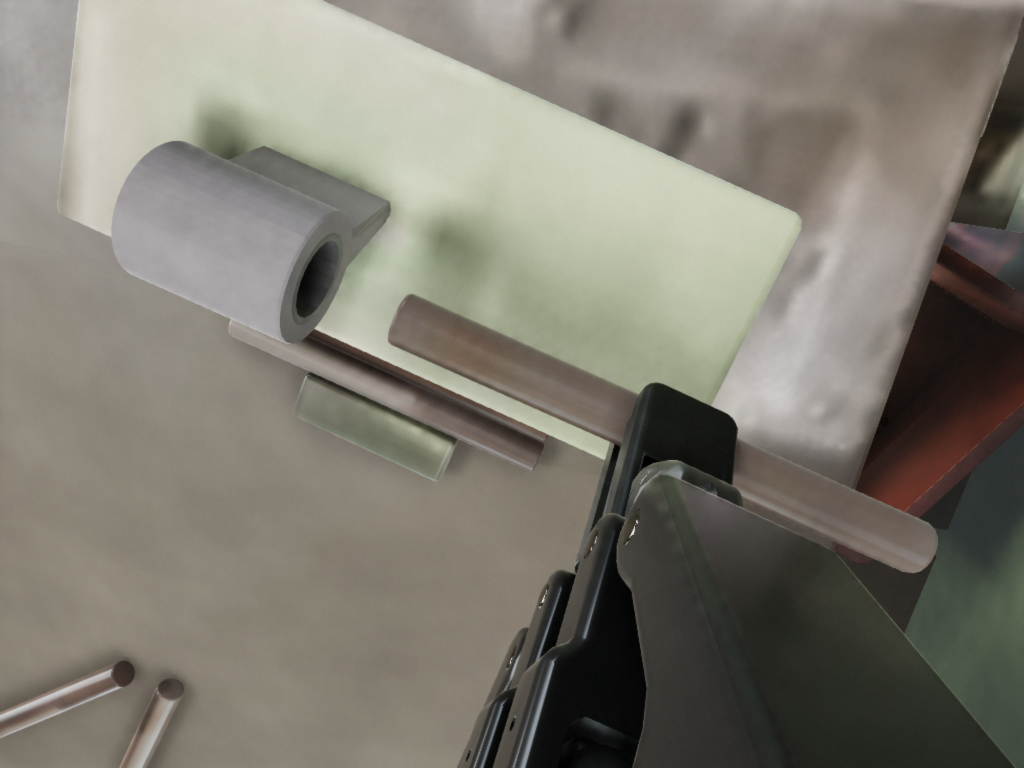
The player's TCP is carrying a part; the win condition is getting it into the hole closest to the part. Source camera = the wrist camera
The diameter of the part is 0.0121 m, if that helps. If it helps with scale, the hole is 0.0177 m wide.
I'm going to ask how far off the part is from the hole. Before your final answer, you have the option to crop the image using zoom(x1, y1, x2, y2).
zoom(200, 130, 570, 500)
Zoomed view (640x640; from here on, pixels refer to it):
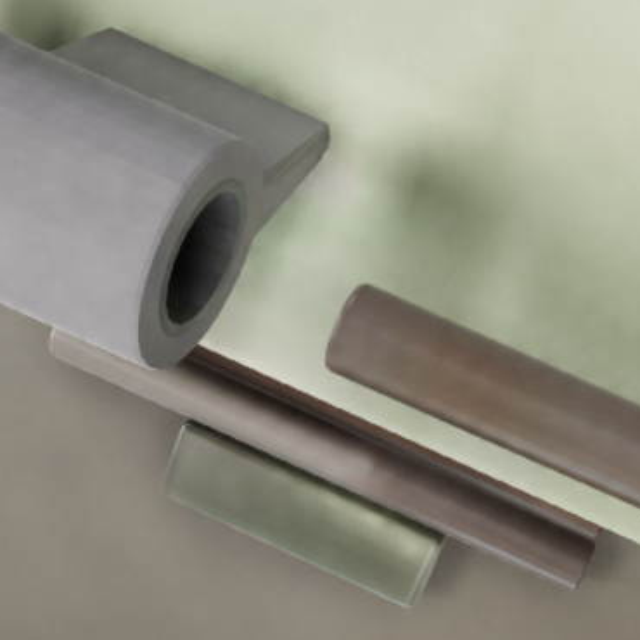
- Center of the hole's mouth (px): (204, 258)
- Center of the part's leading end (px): (342, 324)
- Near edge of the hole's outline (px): (179, 247)
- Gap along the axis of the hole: 18.4 mm
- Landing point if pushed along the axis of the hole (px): (208, 264)

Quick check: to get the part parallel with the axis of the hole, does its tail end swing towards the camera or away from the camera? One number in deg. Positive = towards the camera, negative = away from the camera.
1

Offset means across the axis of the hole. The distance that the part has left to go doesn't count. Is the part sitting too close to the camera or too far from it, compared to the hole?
Too far
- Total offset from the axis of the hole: 2.2 mm
